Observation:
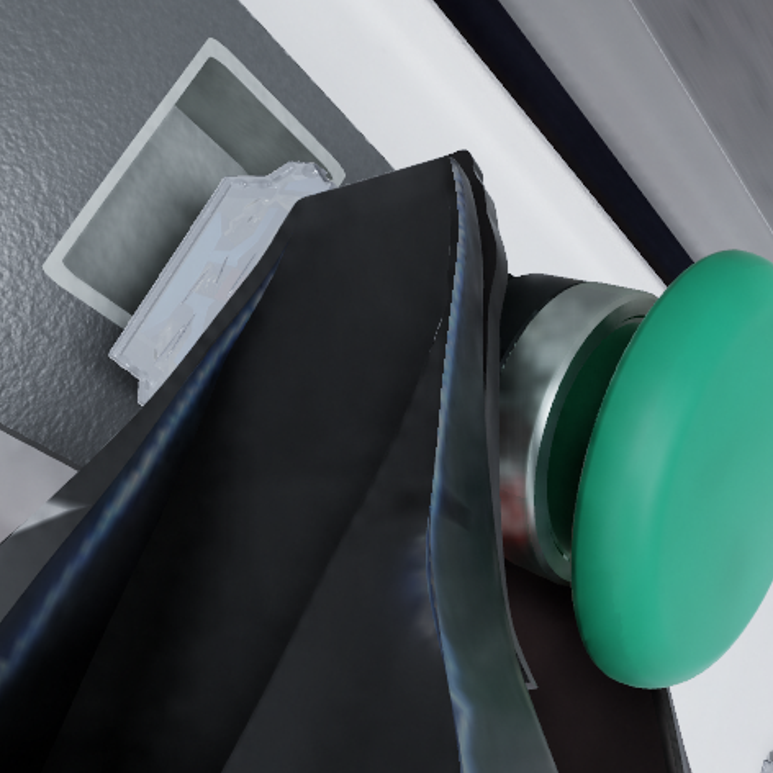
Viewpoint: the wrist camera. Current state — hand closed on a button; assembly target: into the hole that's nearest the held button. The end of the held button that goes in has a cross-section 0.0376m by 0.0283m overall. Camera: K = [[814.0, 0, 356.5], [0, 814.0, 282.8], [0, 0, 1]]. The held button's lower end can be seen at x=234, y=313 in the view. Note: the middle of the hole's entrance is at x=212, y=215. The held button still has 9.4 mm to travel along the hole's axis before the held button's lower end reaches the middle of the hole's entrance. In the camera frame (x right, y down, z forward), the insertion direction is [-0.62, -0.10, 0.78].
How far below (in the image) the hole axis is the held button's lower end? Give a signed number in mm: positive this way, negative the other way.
14.1

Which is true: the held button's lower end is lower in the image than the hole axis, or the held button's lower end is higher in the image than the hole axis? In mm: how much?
14.1 mm lower

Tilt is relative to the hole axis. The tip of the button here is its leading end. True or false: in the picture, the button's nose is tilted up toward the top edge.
True

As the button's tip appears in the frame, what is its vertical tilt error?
Tip tilted up

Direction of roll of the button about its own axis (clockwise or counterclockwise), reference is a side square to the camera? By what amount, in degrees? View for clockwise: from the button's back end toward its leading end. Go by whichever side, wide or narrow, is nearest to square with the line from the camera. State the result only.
16° clockwise

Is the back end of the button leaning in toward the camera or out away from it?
away

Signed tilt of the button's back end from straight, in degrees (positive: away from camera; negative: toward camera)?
+5°

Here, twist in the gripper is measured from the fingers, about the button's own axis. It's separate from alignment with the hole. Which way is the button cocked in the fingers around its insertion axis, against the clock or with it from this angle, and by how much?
Against the clock, 6°

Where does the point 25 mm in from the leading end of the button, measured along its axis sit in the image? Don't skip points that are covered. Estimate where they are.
x=347, y=350

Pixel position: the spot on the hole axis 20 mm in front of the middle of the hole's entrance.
x=282, y=221

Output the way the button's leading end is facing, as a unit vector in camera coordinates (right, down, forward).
[-0.67, -0.16, 0.72]

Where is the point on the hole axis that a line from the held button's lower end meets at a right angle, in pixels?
x=242, y=218

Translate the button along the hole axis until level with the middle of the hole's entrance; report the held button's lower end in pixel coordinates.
x=204, y=305

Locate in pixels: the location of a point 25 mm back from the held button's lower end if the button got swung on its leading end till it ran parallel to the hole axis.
x=336, y=340

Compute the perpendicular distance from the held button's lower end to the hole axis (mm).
14.1
